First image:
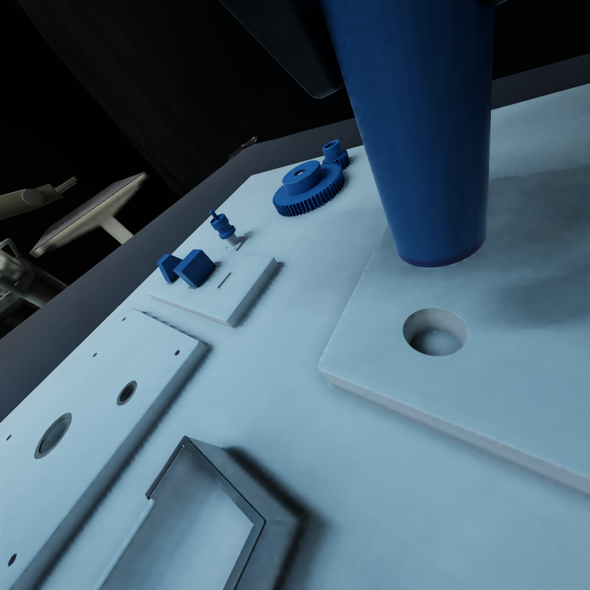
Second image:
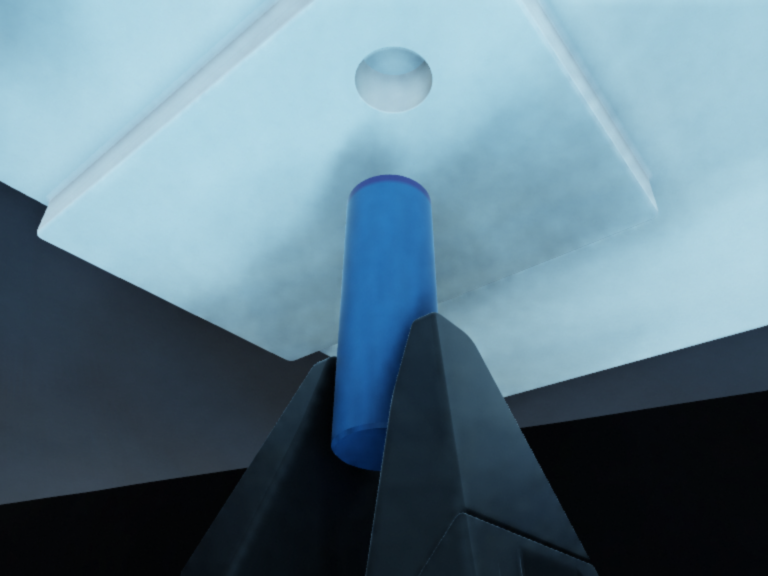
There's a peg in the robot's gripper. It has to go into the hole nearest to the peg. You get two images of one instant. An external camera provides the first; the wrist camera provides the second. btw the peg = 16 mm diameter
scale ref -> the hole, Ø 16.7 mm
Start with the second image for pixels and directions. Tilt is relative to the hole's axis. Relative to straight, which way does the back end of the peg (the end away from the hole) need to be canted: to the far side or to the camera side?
Far side
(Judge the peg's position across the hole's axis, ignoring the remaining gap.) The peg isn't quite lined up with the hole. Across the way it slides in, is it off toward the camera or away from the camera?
away
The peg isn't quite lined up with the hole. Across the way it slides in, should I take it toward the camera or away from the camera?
toward
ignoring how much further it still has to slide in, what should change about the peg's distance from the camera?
make it closer
